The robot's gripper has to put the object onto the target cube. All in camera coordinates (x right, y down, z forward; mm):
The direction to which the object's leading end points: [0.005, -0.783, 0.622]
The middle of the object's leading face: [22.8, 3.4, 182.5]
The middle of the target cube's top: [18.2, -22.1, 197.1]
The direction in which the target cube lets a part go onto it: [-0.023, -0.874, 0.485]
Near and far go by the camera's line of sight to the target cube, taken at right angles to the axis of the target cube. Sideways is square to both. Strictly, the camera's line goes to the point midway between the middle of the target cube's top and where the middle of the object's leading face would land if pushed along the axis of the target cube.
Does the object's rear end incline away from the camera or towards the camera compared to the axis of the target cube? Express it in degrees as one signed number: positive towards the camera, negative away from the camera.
10
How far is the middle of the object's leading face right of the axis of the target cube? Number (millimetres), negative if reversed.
4.0
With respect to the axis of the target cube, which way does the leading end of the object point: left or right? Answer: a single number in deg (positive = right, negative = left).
0
